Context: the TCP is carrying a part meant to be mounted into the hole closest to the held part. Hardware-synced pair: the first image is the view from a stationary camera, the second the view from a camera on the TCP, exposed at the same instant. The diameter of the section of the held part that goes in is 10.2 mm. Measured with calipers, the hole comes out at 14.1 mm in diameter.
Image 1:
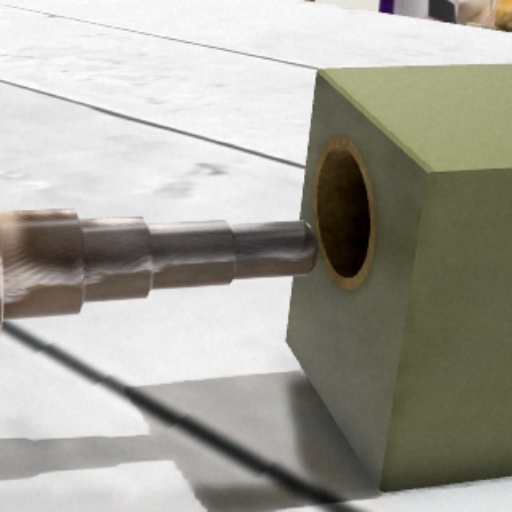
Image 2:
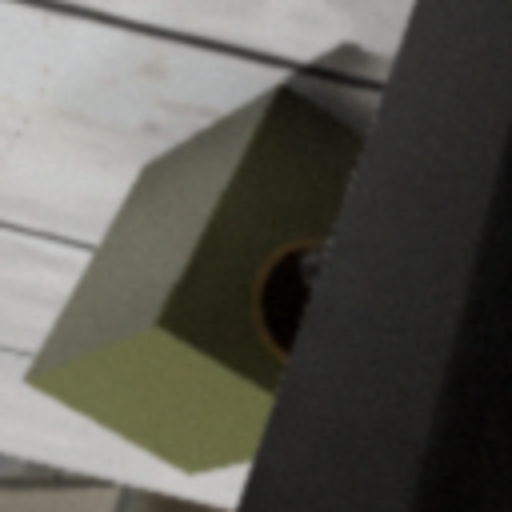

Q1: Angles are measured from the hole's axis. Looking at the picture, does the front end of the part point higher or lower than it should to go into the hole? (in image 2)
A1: higher
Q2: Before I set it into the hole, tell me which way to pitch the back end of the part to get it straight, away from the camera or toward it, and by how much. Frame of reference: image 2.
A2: Toward the camera by 3°
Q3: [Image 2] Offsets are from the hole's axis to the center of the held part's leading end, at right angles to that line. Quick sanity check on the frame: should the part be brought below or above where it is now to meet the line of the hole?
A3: Below
